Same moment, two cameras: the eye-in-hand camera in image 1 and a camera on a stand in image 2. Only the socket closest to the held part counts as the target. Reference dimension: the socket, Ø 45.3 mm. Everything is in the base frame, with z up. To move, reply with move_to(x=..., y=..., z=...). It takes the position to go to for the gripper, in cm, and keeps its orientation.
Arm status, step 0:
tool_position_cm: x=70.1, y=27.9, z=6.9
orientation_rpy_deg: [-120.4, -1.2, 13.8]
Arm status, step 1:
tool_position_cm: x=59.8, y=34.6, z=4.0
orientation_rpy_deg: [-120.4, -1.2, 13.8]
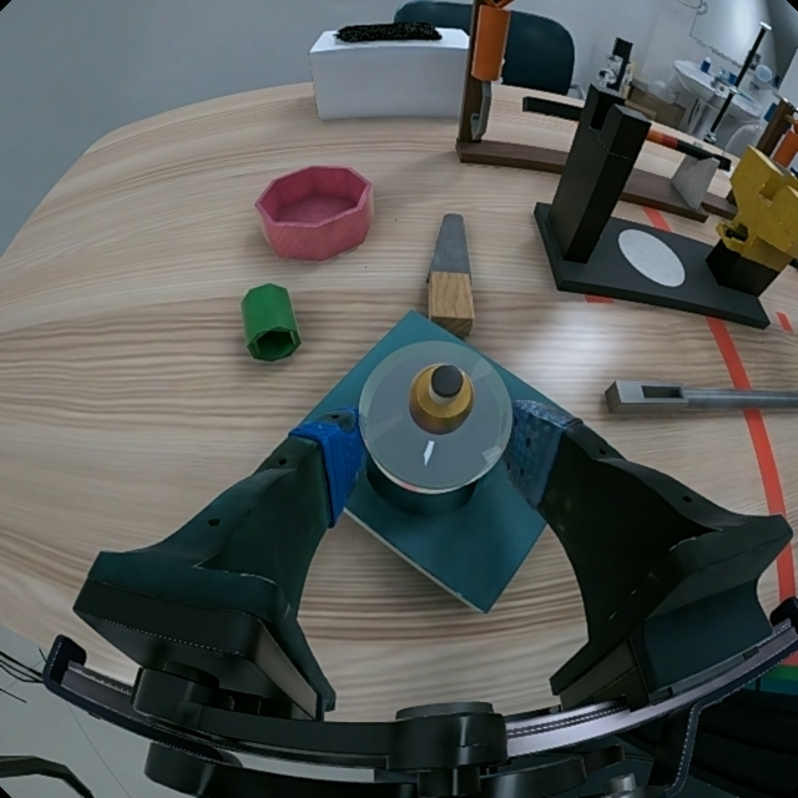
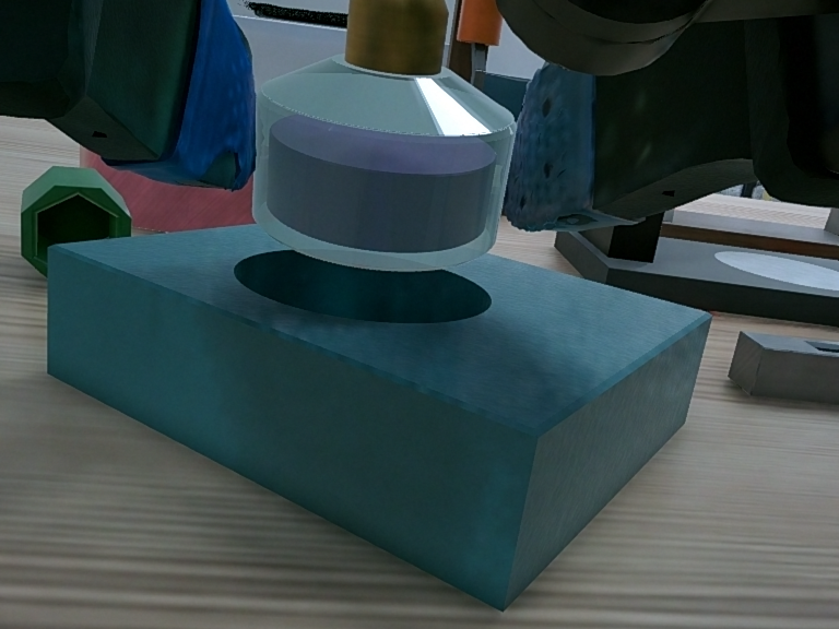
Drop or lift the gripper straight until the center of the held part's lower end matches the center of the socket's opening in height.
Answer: move_to(x=59.8, y=34.6, z=3.0)

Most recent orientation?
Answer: [-120.4, -1.2, 13.8]

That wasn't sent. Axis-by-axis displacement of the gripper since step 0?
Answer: x=-10.3, y=6.7, z=-2.9

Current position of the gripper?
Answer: x=59.8, y=34.6, z=4.0
